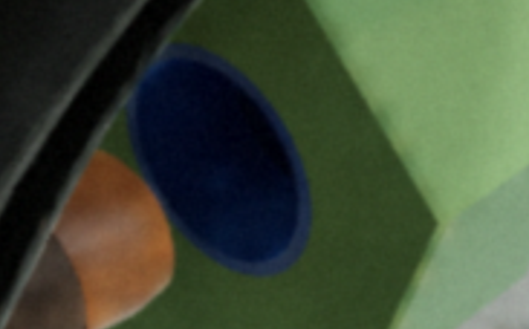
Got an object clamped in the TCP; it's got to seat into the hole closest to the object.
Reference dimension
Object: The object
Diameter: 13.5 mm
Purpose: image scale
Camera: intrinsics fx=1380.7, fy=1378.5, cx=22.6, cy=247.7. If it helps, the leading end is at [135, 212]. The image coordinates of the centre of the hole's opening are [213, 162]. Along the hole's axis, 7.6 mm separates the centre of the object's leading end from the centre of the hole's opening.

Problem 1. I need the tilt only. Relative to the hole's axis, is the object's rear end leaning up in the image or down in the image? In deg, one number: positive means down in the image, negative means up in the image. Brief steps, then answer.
Leading end at [135, 212]
10 mm back along its center line: [38, 269]
If it were straight, that would be at [38, 270]
The difference has a component of 1.5 px up in the image
At about 13.05 px/mm, that's 1.5 / 13.05 = 0.1 mm
Its rear end leans asin(0.1 / 10) = 1° that way, so its leading end points down in the image
Answer: -1
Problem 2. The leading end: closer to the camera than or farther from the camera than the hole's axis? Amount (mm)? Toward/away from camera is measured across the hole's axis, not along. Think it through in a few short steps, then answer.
Leading end at [135, 212], hole at [213, 162]
Gap along the axis ≈ 7.6 mm
Pushed straight in, it lands at [202, 170]
Its miss has a component of 13.1 px farther from the camera
Scale that way ≈ 6.98 px/mm
Offset = 13.1 / 6.98 = 1.9 mm
Answer: farther, 1.9 mm
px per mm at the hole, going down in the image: 12.3
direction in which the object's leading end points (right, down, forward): [0.78, -0.45, 0.44]
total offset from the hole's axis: 1.9 mm
